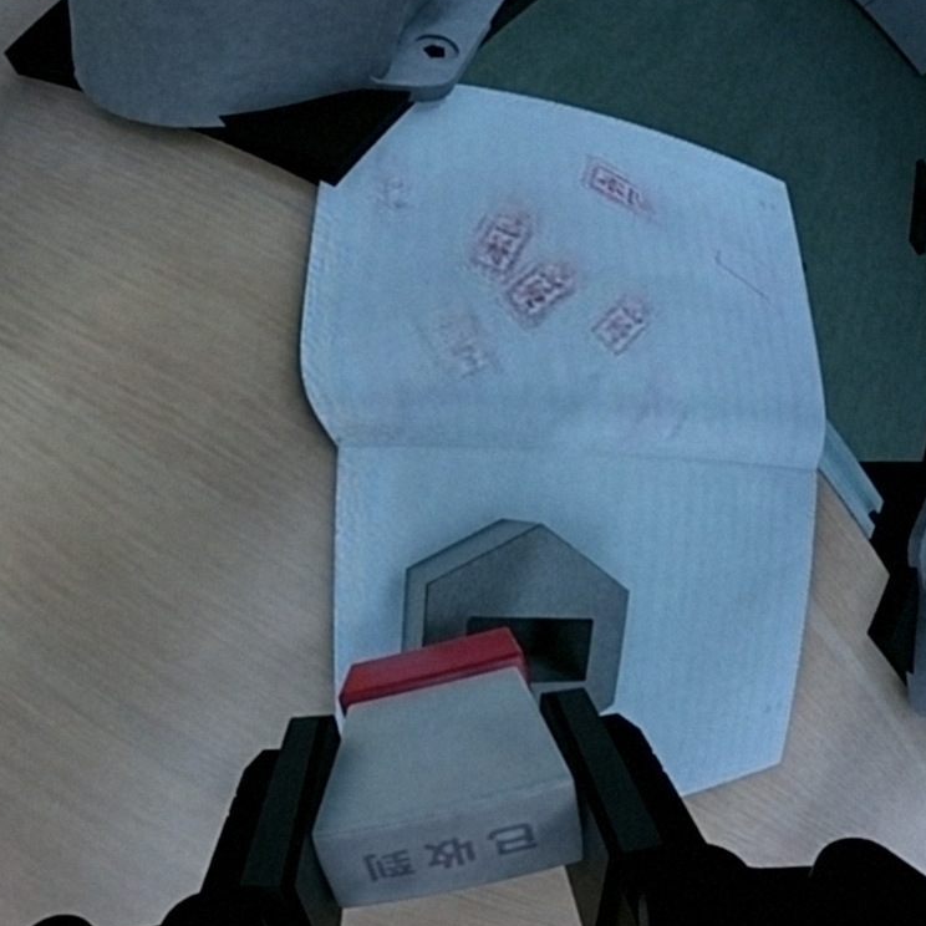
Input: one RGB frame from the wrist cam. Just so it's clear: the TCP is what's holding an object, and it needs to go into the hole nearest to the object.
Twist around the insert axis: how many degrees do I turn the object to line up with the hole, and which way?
18.2°, clockwise
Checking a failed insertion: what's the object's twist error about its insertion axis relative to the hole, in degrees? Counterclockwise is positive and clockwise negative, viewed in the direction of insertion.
18.2°
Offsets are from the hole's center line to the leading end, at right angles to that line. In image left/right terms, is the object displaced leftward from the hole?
Yes
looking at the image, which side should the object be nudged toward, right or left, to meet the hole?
right
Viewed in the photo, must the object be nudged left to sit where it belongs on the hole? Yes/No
No
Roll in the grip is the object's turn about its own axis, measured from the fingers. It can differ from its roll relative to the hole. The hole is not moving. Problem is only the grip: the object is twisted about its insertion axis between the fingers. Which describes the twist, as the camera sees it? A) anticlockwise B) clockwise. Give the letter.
A
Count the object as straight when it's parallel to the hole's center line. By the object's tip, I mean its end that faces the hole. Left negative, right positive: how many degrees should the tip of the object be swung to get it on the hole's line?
-11.0°
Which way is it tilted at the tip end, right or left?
right
